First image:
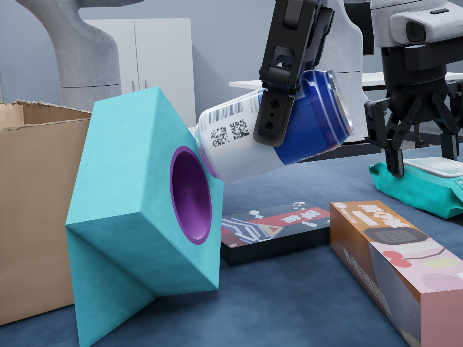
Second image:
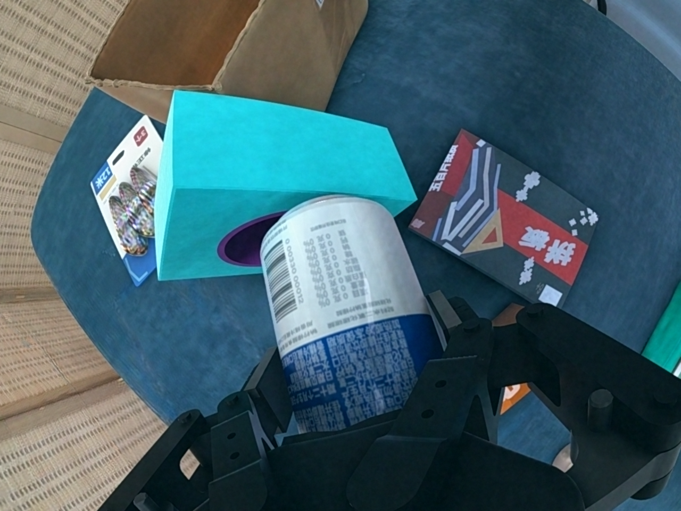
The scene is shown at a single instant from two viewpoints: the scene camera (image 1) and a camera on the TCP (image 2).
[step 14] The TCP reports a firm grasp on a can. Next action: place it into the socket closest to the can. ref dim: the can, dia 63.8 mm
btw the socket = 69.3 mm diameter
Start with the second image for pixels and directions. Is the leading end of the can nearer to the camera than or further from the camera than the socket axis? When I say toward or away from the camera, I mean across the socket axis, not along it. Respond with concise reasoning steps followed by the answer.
The second image: leading end at (323, 225), socket at (283, 242)
The first image: leading end at (208, 151), socket at (192, 194)
Let g be the gap along the axis, d the offset away from the second image's camera, and s the offset to the right in the second image
s ≈ 22.6 mm
In the second image it looks -3.3 mm out along the axis: 0.93 g + 0.37 d - 0.02 s = -3.3
In the first image it looks -33.0 mm across the axis (down is positive): 1.0 d + 0.06 s = -33.0
Solving: g = 10.6 mm, d = -34.4 mm
Final answer: Nearer

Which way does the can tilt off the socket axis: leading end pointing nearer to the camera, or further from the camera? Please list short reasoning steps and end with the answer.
If it were straight, the can would be seen about 67° from end-on
It's seen about 59° from end-on
Its back end leans 67 - 59 = 8° nearer to the camera, so its leading end points further from the camera
Final answer: Further
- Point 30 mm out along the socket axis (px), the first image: (228, 188)
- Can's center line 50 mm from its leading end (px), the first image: (265, 130)
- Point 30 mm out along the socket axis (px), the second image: (294, 291)
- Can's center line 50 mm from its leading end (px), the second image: (352, 325)
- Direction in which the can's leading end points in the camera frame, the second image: [-0.26, -0.87, 0.42]
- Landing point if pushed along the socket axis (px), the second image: (318, 206)
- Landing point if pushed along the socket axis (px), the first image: (196, 153)
